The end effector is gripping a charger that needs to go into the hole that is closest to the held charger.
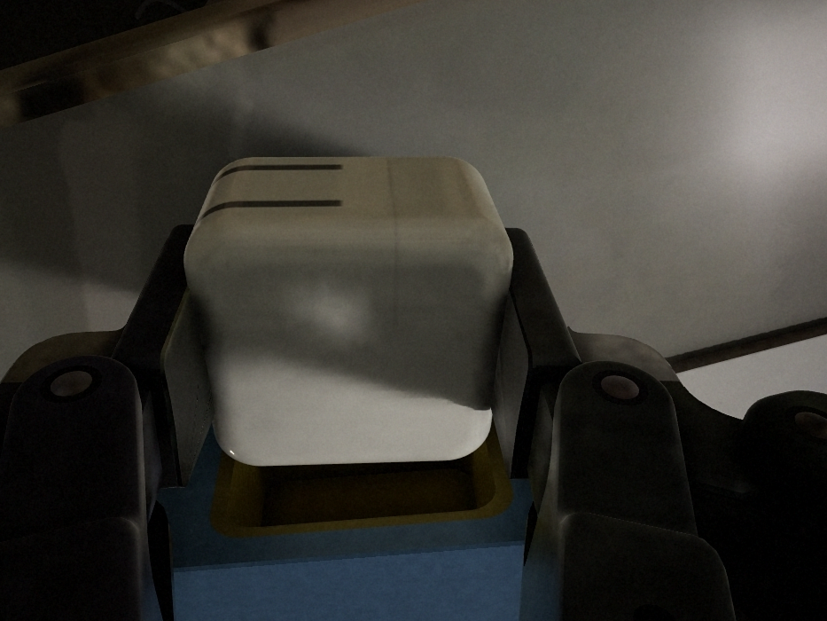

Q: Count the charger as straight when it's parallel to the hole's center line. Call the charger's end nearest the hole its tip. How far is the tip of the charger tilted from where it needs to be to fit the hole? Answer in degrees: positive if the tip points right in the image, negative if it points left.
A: -4°

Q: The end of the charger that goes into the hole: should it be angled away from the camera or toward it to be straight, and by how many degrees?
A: Away from the camera, 3°

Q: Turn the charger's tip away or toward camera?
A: away
